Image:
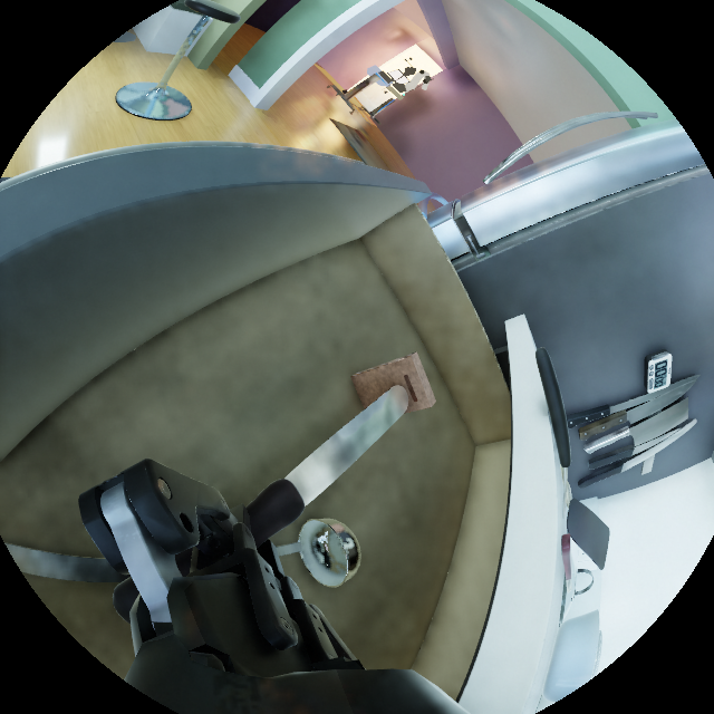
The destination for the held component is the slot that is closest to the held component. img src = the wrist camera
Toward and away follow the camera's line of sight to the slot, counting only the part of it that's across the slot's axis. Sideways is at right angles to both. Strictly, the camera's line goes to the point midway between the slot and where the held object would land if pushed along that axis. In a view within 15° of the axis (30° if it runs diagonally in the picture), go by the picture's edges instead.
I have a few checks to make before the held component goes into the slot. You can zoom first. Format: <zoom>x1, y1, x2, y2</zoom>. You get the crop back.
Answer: <zoom>340, 360, 460, 480</zoom>
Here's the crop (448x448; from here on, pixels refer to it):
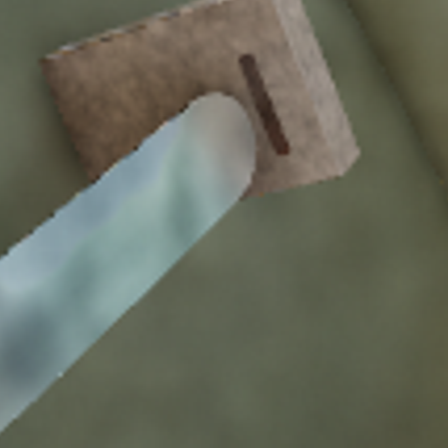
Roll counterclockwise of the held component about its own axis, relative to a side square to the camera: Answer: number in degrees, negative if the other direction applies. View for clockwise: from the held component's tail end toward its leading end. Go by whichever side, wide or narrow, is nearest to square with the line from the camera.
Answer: -24
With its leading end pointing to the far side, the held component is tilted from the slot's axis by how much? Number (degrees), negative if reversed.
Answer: -6
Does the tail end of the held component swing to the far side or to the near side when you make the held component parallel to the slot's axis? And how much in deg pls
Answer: 6° to the near side
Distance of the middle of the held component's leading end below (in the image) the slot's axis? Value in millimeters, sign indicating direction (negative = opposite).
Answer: 0
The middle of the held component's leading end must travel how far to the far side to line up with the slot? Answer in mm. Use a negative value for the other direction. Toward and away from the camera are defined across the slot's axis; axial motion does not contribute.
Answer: -6
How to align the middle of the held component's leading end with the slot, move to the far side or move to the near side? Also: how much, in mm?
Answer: 6 mm to the near side
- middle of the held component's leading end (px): (248, 120)
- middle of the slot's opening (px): (264, 105)
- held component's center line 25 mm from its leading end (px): (202, 163)
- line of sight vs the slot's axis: 31°
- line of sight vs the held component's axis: 38°
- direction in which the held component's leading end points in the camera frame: [0.59, -0.33, 0.74]
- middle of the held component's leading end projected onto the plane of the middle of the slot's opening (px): (250, 118)
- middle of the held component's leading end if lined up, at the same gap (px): (262, 107)
